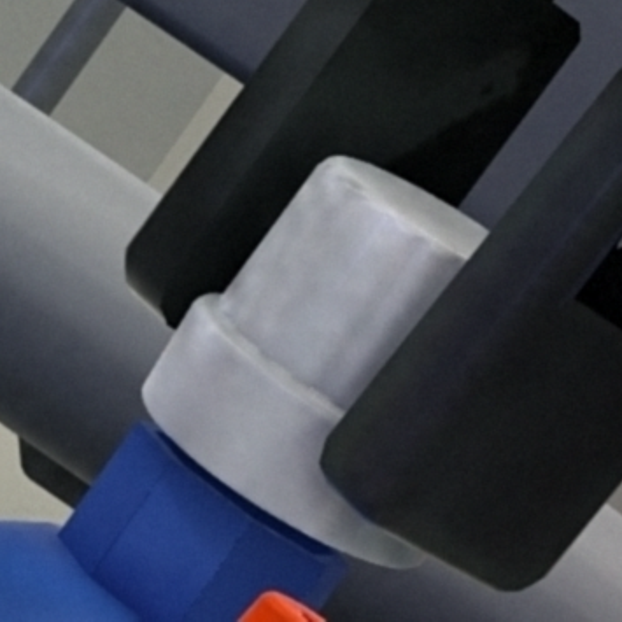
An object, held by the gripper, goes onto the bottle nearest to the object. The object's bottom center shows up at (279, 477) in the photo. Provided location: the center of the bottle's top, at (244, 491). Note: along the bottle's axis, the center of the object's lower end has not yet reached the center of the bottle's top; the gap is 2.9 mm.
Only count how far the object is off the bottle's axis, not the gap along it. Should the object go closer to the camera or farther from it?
Farther

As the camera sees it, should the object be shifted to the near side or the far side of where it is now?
the far side

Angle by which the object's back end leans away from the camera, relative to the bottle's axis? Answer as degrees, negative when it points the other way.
-7
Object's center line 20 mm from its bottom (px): (414, 257)
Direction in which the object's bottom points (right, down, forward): [-0.48, 0.86, 0.19]
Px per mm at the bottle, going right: 13.2
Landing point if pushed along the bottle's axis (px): (257, 507)
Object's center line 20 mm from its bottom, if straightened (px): (430, 263)
